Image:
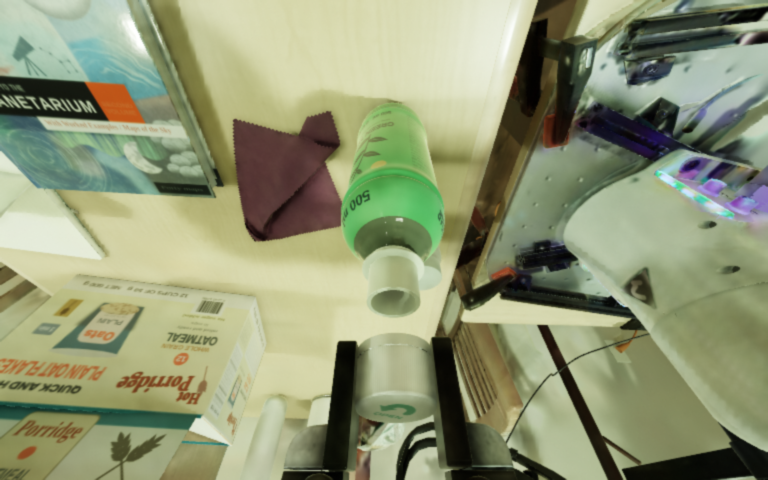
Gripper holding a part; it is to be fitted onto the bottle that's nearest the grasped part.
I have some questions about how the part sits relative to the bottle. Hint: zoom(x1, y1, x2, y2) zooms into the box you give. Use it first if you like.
zoom(310, 260, 520, 470)
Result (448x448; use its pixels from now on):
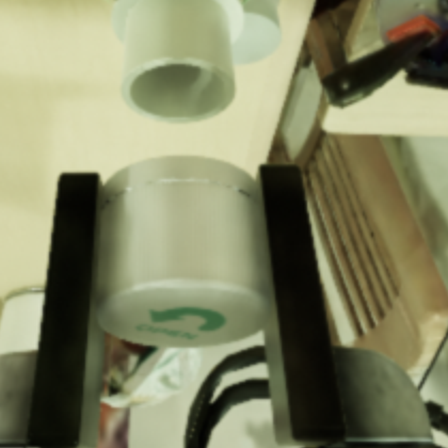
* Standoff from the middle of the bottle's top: 21.7 mm

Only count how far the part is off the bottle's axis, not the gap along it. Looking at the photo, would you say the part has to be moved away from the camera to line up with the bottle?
No

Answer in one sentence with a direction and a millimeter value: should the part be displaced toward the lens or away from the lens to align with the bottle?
It should be displaced 2.4 mm toward the lens.
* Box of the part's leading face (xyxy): [100, 154, 260, 233]

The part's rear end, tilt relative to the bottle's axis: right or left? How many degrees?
1° right
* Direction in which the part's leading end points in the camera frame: [0.00, -0.63, 0.77]
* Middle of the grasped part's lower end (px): (180, 197)
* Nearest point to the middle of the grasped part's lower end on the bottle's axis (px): (178, 192)
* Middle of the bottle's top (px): (178, 93)
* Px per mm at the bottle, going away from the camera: 2.6
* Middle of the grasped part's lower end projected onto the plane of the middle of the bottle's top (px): (179, 99)
